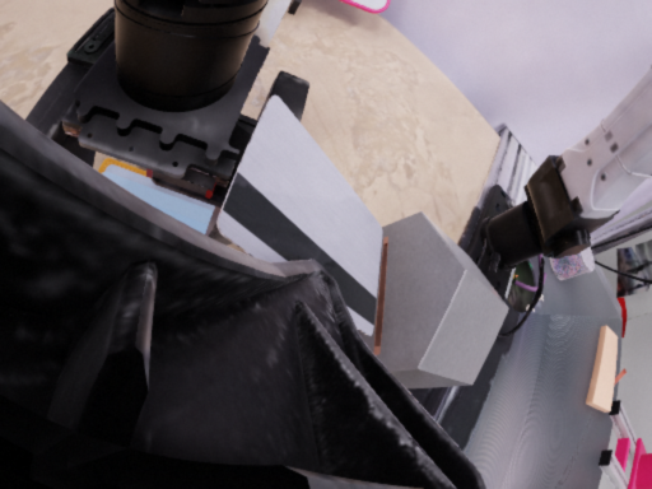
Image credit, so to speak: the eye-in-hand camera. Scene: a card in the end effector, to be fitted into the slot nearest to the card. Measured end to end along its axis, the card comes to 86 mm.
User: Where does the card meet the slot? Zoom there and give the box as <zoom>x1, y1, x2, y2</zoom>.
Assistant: <zoom>140, 80, 500, 440</zoom>
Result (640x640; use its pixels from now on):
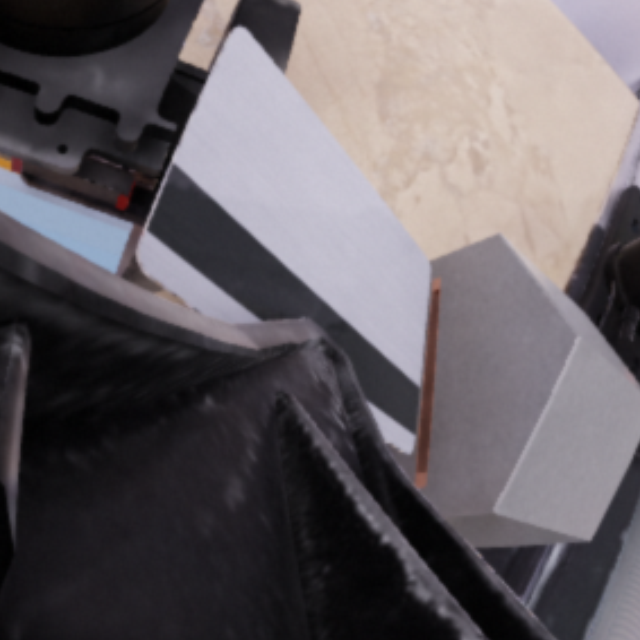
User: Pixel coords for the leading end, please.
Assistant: x=422, y=353
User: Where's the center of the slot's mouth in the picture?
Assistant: x=429, y=375
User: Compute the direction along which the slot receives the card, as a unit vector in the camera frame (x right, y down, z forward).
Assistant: [0.72, 0.43, 0.55]
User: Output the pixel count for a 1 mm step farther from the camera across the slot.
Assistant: 2.5
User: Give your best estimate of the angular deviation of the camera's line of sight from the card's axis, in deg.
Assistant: 35.6°
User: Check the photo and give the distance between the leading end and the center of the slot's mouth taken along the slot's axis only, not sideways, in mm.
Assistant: 17.5 mm
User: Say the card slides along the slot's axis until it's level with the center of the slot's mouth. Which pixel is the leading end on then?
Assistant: x=462, y=377
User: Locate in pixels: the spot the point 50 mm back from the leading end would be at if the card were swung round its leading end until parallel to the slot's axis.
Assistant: x=266, y=262
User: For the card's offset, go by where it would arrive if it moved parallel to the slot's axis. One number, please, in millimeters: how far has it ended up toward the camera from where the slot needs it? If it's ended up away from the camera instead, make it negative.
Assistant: +11.2 mm
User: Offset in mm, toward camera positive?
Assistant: 11.2 mm
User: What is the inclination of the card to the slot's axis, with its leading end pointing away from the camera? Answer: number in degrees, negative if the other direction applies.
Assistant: 11.8
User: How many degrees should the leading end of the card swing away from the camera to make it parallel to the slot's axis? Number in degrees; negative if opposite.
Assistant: -11.8
